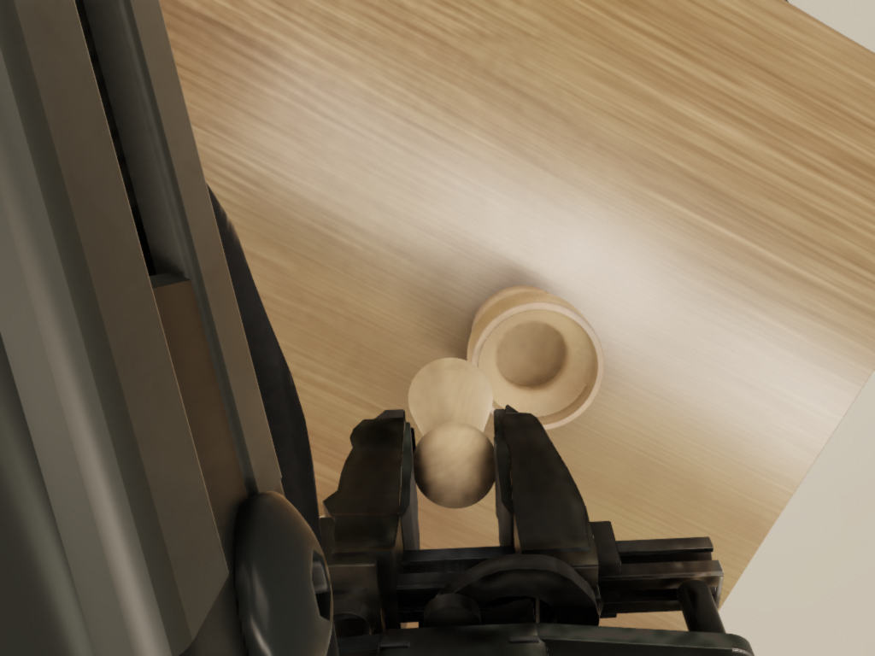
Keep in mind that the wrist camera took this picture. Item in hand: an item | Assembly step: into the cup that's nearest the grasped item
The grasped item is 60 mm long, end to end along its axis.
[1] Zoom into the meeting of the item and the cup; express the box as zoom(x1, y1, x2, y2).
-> zoom(210, 30, 720, 540)
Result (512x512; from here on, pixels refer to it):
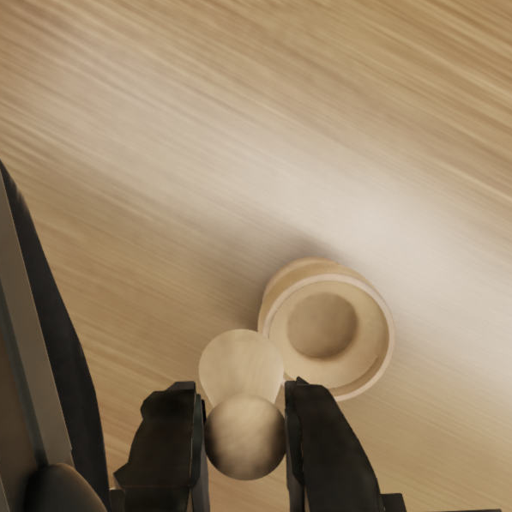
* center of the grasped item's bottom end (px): [241, 369]
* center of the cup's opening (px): [328, 339]
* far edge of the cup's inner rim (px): [342, 394]
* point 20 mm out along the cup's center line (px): [336, 355]
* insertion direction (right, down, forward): [0.00, -0.21, 0.98]
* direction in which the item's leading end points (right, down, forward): [-0.01, -0.23, 0.97]
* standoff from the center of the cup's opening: 48 mm
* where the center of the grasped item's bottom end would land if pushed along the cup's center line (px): [239, 328]
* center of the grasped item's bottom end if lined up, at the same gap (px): [348, 382]
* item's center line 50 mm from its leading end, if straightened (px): [244, 433]
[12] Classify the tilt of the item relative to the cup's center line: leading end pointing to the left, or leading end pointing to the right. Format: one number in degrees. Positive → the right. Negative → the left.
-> 0
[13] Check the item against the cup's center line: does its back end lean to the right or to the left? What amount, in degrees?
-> 0°
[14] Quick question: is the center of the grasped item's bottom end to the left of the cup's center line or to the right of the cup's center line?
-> left
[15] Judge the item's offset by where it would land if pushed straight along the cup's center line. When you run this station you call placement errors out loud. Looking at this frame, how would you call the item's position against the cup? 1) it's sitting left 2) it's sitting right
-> 1
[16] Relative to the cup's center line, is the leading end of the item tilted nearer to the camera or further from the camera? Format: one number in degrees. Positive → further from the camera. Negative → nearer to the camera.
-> -1
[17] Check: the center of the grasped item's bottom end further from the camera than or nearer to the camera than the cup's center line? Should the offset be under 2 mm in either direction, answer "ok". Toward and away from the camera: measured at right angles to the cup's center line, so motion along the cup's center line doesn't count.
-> nearer
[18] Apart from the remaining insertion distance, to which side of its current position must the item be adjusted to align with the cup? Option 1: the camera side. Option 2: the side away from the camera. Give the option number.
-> 2
